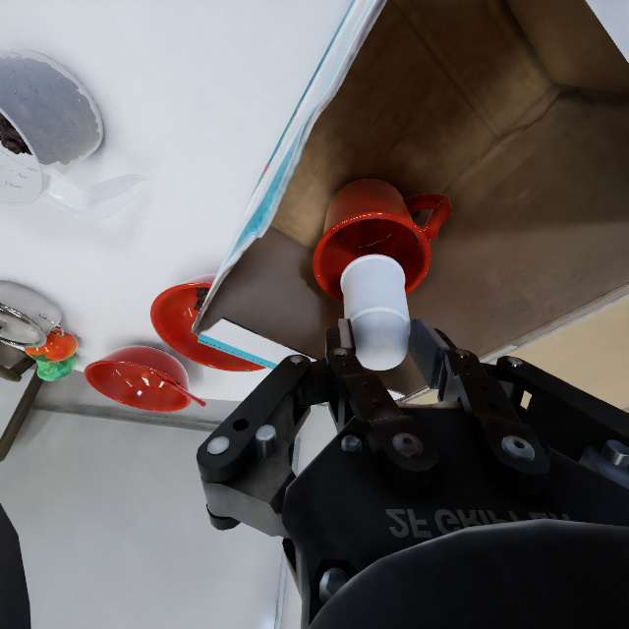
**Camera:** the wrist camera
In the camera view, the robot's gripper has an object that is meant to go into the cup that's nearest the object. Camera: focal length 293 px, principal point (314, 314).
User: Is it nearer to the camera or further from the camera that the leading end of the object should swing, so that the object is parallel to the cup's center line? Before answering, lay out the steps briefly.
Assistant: If it were straight, the object would be seen about 41° from end-on
It's seen about 36° from end-on
Its rear end leans 41 - 36 = 5° nearer to the camera, so its leading end points further from the camera
Answer: nearer
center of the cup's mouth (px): (370, 267)
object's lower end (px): (372, 280)
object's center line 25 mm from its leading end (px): (374, 302)
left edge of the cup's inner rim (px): (318, 273)
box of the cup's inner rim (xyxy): [317, 218, 425, 304]
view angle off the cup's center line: 38 degrees
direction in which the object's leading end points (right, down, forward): [0.08, -0.67, 0.74]
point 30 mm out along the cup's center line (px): (372, 293)
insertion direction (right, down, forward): [0.07, -0.73, 0.68]
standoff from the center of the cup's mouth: 20.1 mm
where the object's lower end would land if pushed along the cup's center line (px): (370, 263)
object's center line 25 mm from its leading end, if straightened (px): (374, 305)
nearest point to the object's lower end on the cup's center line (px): (371, 284)
